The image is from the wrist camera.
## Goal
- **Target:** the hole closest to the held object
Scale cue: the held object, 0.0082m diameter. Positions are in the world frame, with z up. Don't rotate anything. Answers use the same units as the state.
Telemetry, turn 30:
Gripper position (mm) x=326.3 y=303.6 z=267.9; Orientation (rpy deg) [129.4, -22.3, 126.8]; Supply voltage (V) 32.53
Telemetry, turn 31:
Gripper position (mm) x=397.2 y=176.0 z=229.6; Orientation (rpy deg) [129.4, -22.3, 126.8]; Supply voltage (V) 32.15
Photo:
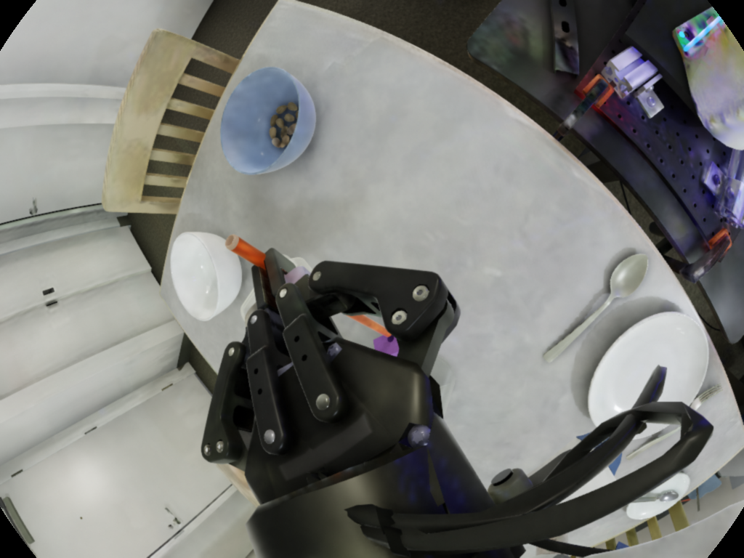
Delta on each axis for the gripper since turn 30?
x=70.9 y=-127.6 z=-38.3
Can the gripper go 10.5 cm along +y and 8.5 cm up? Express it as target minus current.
x=0.0 y=105.0 z=85.0
